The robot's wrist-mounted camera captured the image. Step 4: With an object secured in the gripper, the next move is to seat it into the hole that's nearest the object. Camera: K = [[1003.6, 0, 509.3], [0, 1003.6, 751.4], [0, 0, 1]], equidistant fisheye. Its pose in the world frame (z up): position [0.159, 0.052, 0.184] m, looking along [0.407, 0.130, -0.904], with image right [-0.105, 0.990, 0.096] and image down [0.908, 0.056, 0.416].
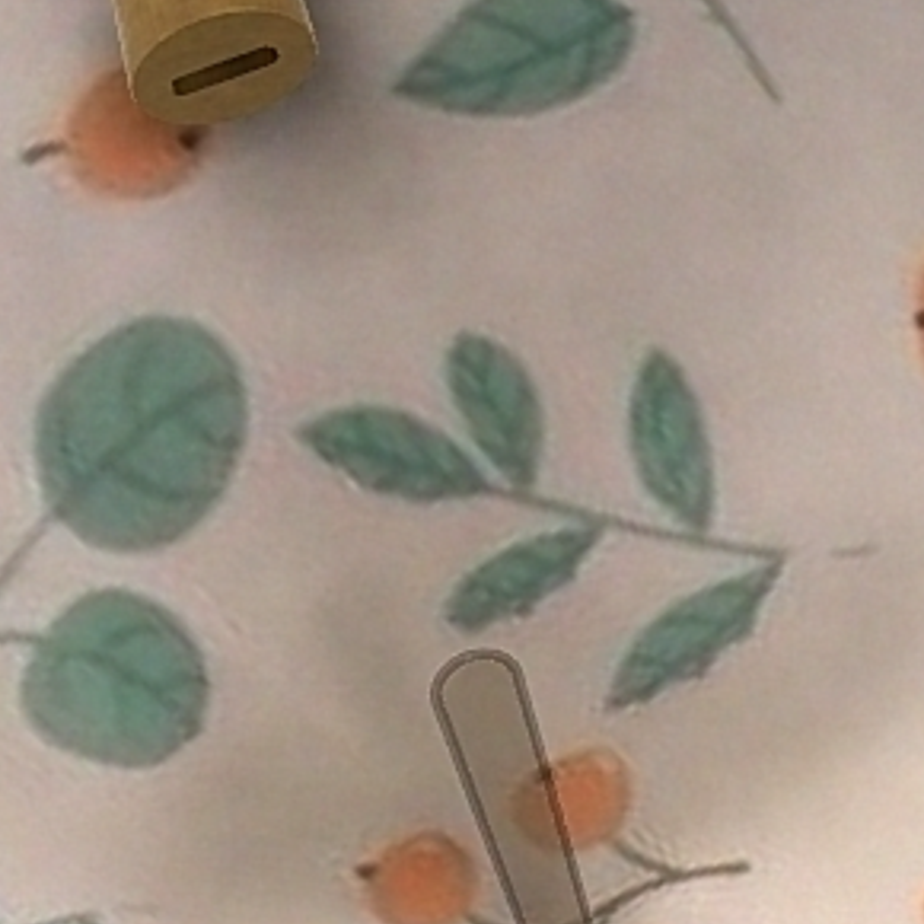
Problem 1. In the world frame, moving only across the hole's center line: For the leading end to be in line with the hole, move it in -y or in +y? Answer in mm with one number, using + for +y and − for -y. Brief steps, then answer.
Move right ≈ -7.8 mm, along [-0.34, 0.94, -0.07]
Move away from the camera ≈ -7.0 mm, along [0.36, 0.06, -0.93]
y: -7.8 × 0.94 + -7.0 × 0.06 = -7.8 mm
Answer: -7.8
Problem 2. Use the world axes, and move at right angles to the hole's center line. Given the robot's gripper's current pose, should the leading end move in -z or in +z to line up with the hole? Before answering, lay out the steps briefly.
Move right ≈ -7.8 mm, along [-0.34, 0.94, -0.07]
Move away from the camera ≈ -7.0 mm, along [0.36, 0.06, -0.93]
z: -7.8 × -0.07 + -7.0 × -0.93 = 7.1 mm
Answer: +z
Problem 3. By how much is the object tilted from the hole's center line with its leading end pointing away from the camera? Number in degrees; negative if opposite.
-33
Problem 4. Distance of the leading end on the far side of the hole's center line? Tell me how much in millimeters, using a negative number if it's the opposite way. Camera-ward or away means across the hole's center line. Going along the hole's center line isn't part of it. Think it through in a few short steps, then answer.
Leading end at (465, 652), hole at (224, 71)
Gap along the axis ≈ 74.4 mm
Pushed straight in, it lands at (296, 83)
Its miss has a component of 32.1 px away from the camera
Scale that way ≈ 4.56 px/mm
Offset = 32.1 / 4.56 = 7.0 mm
Answer: +7.0
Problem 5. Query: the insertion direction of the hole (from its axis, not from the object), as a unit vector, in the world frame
[-0.87, -0.35, -0.35]
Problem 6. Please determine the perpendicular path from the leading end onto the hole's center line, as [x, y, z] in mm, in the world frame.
[0.2, -7.7, 7.1]
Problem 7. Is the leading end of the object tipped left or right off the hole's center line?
left
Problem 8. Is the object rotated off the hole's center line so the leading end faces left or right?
left
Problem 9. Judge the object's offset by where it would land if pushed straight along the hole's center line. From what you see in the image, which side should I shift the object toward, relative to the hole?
The left
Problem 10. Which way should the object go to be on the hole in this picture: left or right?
left
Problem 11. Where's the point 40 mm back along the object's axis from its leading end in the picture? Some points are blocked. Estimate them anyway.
(546, 897)
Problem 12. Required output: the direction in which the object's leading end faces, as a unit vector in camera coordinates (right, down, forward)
[-0.24, -0.75, -0.61]
